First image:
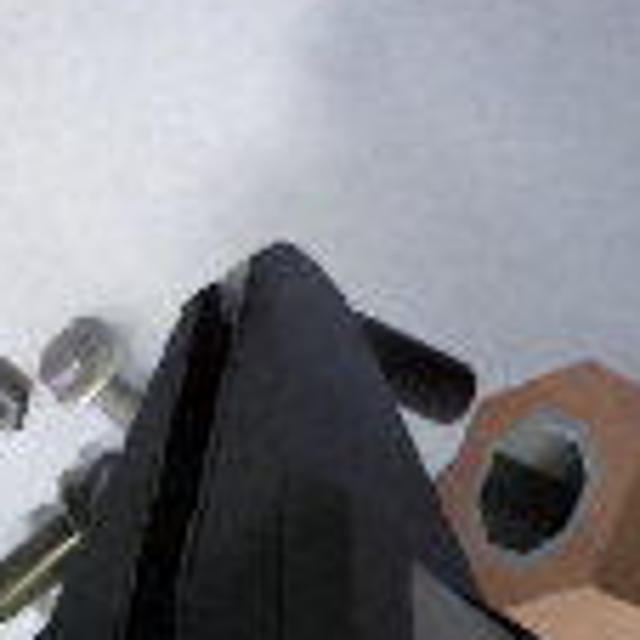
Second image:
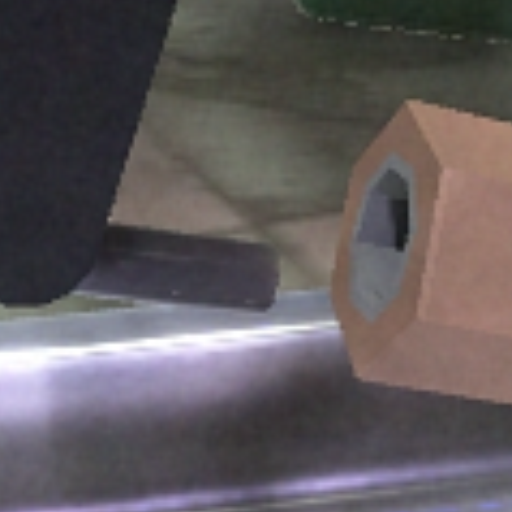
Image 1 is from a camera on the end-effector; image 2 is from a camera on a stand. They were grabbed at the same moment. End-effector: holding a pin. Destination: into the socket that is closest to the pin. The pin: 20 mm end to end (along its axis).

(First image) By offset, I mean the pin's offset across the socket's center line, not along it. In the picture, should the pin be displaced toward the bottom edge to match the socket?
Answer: Yes

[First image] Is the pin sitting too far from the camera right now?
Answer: Yes

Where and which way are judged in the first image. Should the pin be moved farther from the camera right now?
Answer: No

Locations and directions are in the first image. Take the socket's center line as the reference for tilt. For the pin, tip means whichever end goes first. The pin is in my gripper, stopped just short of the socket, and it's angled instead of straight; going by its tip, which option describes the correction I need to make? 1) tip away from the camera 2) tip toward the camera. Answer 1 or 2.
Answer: 1

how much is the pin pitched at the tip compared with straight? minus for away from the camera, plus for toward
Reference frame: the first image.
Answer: +4°
